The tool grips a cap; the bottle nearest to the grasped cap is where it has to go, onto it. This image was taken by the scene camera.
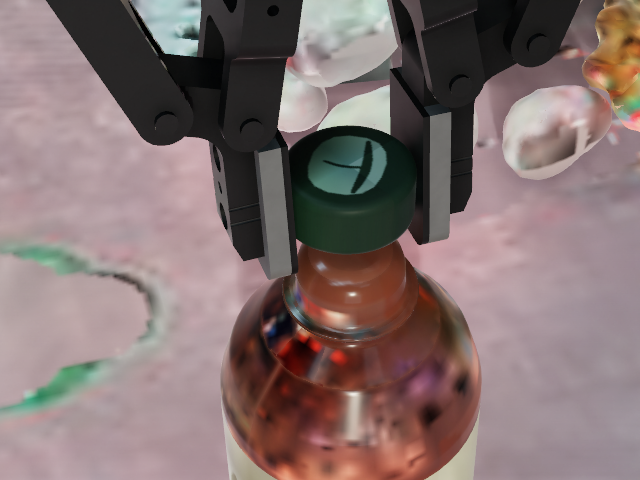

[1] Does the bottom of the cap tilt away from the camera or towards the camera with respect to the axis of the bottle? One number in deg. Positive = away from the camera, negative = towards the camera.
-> -2

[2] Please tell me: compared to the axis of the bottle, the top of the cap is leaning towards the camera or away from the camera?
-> away

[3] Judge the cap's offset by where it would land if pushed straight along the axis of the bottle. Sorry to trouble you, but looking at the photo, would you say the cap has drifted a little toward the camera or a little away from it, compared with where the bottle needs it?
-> away

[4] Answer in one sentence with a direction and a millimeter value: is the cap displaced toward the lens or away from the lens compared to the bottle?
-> It is displaced 5.0 mm away from the lens.

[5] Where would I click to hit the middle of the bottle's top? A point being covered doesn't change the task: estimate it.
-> (351, 248)

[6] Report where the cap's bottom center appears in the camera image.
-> (346, 212)

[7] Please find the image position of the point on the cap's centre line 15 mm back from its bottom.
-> (346, 165)

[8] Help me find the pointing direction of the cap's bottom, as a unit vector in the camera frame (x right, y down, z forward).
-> [0.01, 0.69, 0.72]

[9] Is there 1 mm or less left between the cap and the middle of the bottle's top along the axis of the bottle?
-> no

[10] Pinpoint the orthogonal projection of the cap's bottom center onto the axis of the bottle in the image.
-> (351, 228)

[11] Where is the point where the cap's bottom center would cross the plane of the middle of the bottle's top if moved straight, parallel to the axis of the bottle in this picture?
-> (346, 232)
